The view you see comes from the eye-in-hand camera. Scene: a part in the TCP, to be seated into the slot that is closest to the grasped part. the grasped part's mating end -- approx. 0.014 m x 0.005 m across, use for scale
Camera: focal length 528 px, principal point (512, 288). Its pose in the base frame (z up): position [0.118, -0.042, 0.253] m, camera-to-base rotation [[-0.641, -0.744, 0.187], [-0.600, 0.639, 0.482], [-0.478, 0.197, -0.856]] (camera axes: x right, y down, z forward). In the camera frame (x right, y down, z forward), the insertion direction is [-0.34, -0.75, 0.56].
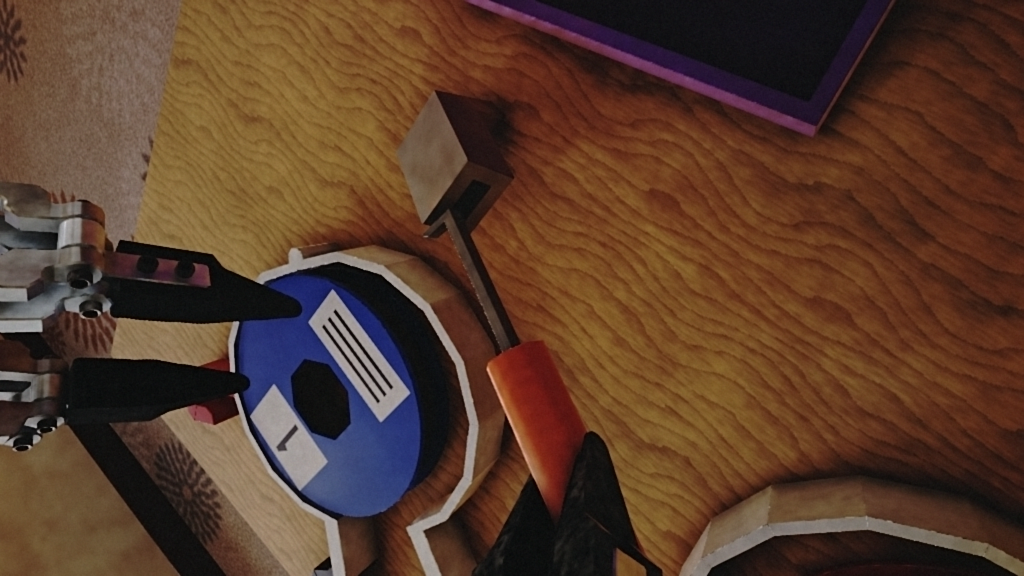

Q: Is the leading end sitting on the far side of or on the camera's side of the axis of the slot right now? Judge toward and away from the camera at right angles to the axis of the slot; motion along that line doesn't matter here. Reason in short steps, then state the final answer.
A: Leading end at (440, 221), slot at (468, 201)
Gap along the axis ≈ 1.7 mm
Pushed straight in, it lands at (438, 218)
Its miss has a component of 3.9 px away from the camera
Scale that way ≈ 2.21 px/mm
Offset = 3.9 / 2.21 = 1.8 mm
=> far side
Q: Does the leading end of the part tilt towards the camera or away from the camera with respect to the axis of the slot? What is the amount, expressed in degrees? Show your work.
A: If it were straight, the part would be seen about 46° from end-on
It's seen about 61° from end-on
Its back end leans 61 - 46 = 15° away from the camera, so its leading end points towards the camera
=> 15 degrees towards
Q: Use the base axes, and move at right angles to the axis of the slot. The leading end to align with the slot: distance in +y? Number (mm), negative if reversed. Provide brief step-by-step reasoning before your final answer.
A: Move right ≈ 10.8 mm, along [-0.29, -0.78, -0.56]
Move away from the camera ≈ -1.8 mm, along [-0.36, 0.63, -0.69]
y: 10.8 × -0.78 + -1.8 × 0.63 = -9.6 mm
=> -9.6
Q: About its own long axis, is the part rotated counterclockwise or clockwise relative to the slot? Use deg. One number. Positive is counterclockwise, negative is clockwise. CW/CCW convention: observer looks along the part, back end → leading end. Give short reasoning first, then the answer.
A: Across its leading end, its midline runs from (426, 234) to (454, 208)
Matched to the slot, that would run from (428, 234) to (452, 208)
So it's rolled about 6° clockwise
=> -6
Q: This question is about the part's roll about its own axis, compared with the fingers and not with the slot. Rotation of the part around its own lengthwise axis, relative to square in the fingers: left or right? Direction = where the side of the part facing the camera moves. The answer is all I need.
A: right
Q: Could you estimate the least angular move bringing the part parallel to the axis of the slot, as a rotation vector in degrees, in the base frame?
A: [4, 13, 7]
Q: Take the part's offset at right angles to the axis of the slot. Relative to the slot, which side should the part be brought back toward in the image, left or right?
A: Right
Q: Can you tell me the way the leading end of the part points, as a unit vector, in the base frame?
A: [0.96, -0.14, -0.25]
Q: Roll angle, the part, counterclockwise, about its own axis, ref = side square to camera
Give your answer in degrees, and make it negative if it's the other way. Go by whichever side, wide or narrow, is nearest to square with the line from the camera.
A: 36
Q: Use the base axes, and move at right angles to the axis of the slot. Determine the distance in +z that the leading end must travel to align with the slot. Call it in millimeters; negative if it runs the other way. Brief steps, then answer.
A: Move right ≈ 10.8 mm, along [-0.29, -0.78, -0.56]
Move away from the camera ≈ -1.8 mm, along [-0.36, 0.63, -0.69]
z: 10.8 × -0.56 + -1.8 × -0.69 = -4.8 mm
=> -4.8
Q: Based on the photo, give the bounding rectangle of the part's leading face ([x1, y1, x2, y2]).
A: [421, 207, 459, 235]
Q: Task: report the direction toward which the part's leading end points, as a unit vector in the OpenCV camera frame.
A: [-0.41, -0.85, 0.33]
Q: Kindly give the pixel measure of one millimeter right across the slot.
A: 3.1
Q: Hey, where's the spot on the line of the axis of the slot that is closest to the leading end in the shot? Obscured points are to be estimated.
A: (469, 205)
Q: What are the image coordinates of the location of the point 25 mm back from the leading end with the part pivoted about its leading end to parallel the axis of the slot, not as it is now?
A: (463, 279)
